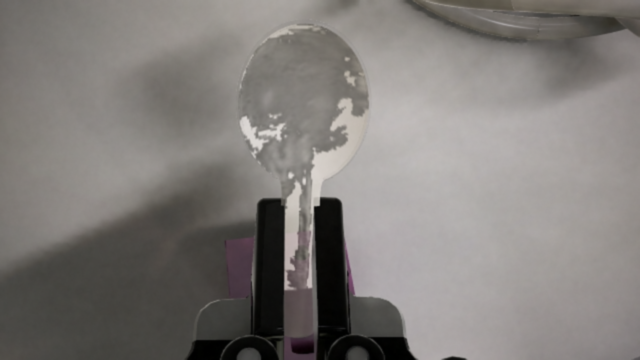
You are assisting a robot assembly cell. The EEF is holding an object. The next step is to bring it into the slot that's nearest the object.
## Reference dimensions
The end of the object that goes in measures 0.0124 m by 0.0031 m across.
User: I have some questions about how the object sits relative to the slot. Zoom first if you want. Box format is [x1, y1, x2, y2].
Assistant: [210, 200, 370, 360]
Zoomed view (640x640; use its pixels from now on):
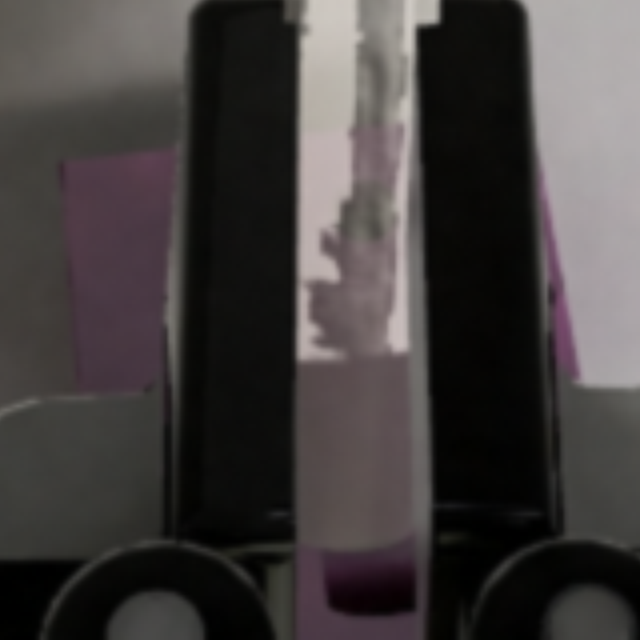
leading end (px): (344, 540)
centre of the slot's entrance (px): (417, 573)
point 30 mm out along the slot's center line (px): (438, 466)
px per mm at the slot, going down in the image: 12.2
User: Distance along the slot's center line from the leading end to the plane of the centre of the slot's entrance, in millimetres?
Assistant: Unclear from nearly end-on: about 0 to 19 mm. A side view would help.
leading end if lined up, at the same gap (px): (419, 566)
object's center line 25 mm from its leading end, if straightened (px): (351, 447)
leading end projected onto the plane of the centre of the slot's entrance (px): (343, 547)
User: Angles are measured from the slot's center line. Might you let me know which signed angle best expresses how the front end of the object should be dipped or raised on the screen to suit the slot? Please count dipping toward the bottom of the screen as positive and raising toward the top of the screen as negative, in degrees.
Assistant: -12°
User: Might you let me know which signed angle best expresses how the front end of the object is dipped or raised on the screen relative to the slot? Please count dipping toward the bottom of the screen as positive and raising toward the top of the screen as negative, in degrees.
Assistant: +12°
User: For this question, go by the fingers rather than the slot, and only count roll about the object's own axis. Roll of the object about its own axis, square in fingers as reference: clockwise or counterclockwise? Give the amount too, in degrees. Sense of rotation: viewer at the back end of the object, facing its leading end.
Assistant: 2 deg clockwise
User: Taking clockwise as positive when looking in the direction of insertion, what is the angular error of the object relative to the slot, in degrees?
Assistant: 9°
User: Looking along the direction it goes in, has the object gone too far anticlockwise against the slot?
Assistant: No
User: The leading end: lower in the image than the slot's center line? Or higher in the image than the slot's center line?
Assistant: higher
